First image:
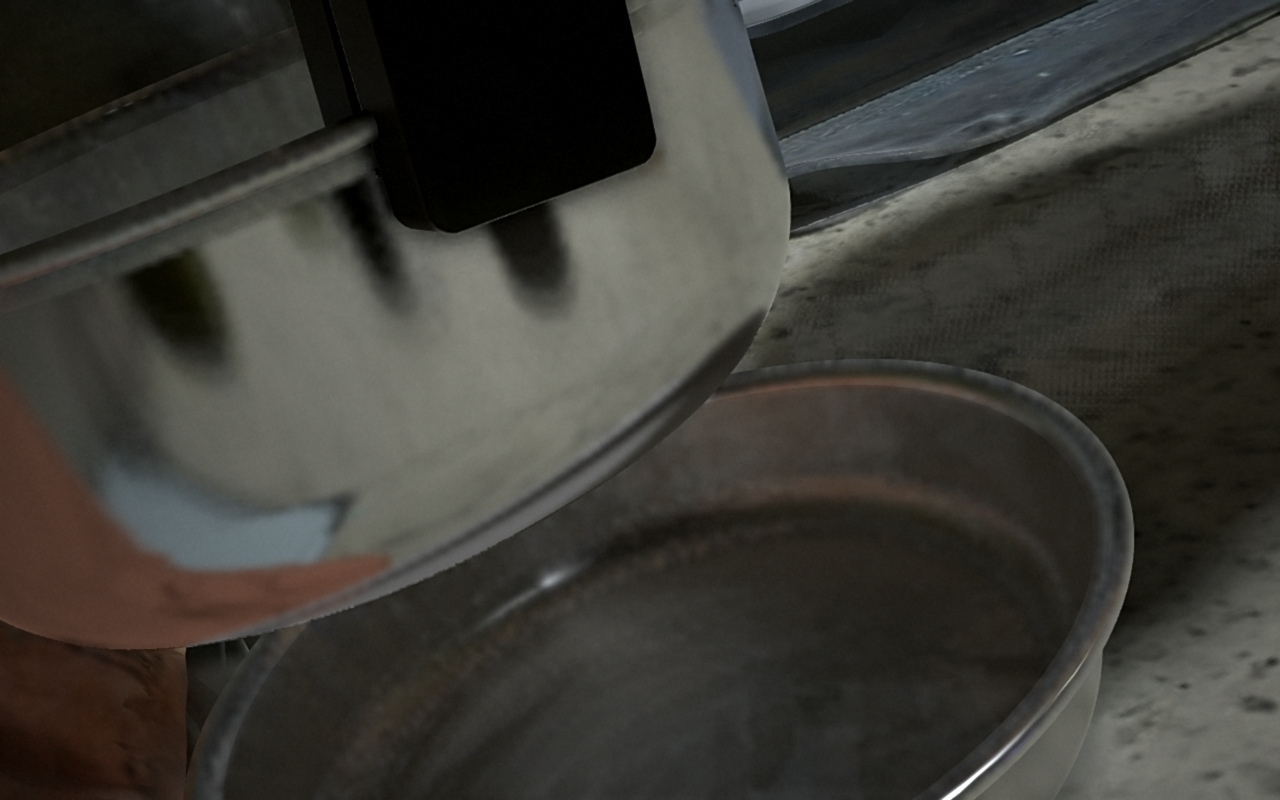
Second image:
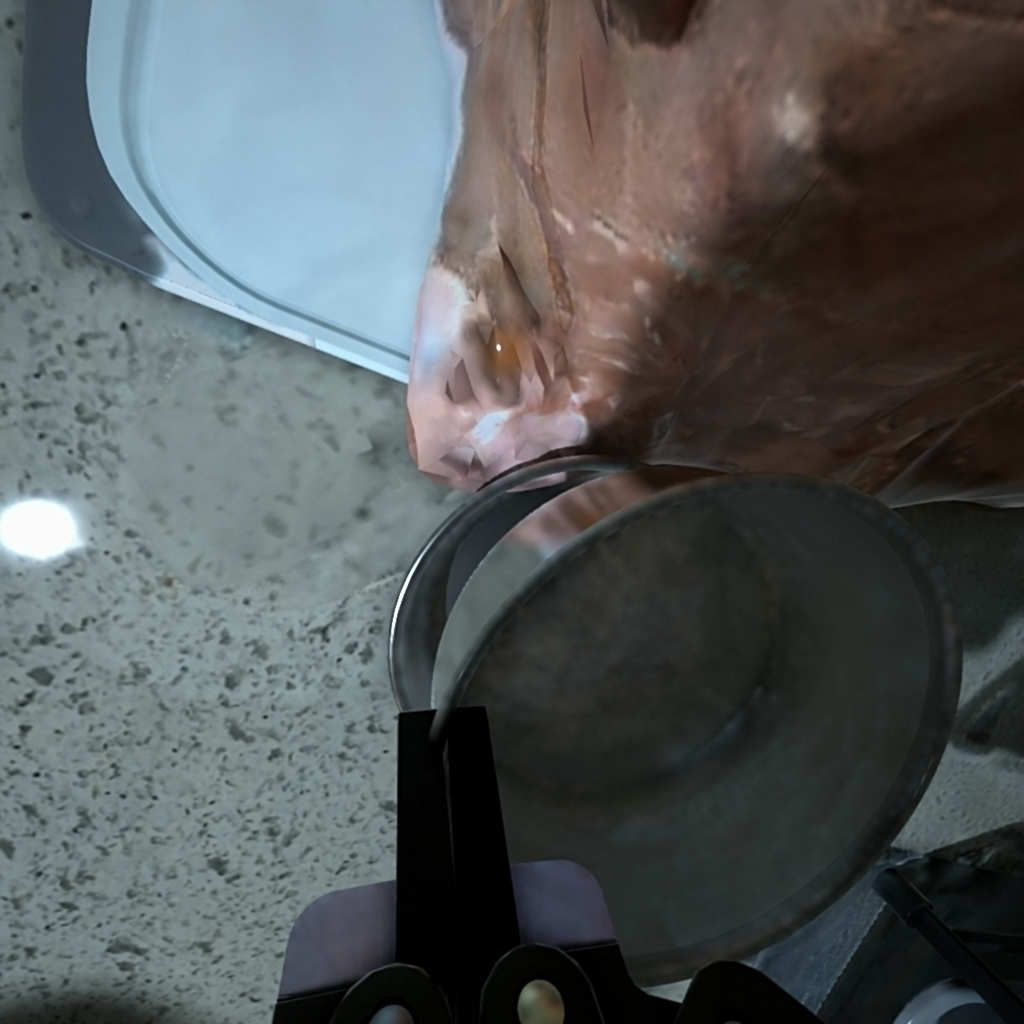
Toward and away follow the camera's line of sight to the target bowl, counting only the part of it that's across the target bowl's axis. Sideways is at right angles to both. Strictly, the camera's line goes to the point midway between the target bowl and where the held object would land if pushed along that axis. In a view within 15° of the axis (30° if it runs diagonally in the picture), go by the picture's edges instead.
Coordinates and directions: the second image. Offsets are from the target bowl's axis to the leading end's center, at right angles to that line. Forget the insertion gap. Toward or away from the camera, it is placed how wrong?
Too much toward the camera

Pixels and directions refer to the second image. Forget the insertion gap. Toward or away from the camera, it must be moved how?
Away from the camera
